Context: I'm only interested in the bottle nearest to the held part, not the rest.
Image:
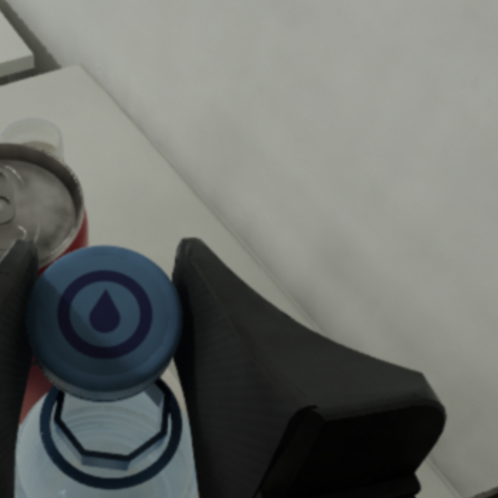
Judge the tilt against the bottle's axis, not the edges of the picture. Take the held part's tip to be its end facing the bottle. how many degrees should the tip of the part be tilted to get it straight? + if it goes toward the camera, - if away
+11.0°

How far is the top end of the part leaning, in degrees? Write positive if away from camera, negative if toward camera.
-11.0°

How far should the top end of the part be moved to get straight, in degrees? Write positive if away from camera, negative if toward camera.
+11.0°

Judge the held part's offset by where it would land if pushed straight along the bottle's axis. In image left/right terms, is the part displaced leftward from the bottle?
Yes

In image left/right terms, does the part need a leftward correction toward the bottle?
No

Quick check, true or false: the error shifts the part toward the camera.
False

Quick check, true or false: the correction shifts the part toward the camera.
True

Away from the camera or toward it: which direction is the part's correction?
Toward the camera.
